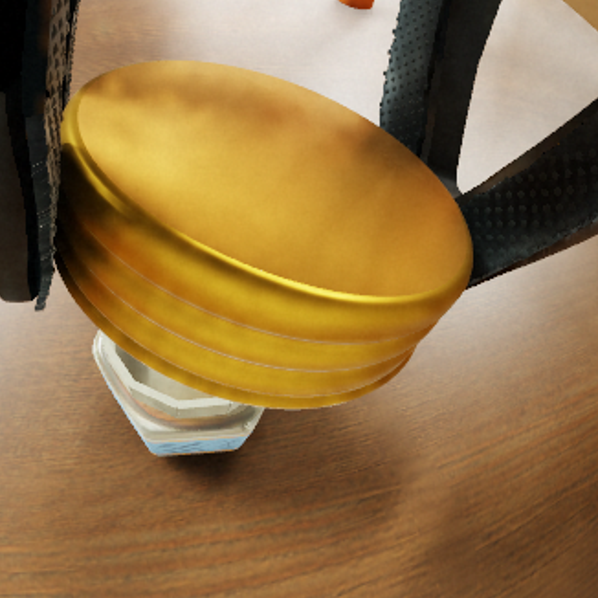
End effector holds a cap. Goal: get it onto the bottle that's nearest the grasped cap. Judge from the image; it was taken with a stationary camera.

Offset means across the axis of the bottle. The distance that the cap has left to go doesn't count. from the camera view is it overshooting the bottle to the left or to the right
to the right
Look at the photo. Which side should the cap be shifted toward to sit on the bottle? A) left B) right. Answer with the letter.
A
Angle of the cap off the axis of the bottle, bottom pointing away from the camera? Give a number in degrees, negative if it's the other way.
-16
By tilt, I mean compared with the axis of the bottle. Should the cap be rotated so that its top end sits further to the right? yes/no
no
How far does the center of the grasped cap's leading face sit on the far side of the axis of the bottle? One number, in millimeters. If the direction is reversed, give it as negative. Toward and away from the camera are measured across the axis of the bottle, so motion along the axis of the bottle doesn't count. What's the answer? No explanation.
-7
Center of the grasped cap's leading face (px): (249, 234)
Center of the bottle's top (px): (194, 315)
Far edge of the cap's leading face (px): (246, 144)
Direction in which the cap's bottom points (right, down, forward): [-0.27, 0.69, 0.67]
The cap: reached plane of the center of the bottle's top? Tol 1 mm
No
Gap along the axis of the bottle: 37 mm
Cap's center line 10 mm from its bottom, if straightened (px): (264, 168)
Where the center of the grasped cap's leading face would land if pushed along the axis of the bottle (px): (222, 357)
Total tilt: 19°
